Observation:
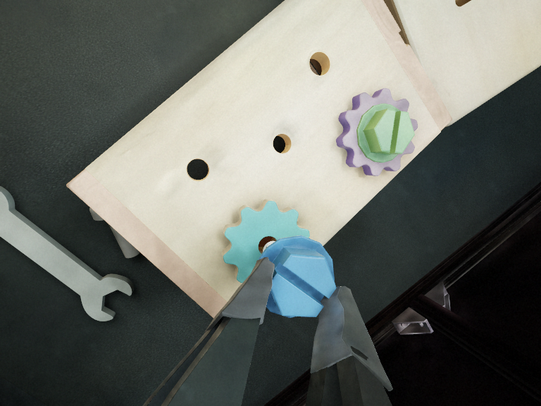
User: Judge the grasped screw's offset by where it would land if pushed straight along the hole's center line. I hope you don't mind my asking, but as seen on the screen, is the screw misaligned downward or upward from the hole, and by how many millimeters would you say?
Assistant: Downward, 1 mm

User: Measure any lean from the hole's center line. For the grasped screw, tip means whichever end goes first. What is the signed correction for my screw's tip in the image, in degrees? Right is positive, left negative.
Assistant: -2.6°

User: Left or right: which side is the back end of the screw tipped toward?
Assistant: Left

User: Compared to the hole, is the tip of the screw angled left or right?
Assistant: Right.

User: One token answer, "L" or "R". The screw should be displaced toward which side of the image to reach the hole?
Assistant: L

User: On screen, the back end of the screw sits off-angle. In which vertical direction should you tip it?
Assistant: Down

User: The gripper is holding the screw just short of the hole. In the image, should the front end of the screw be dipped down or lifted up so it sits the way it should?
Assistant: up
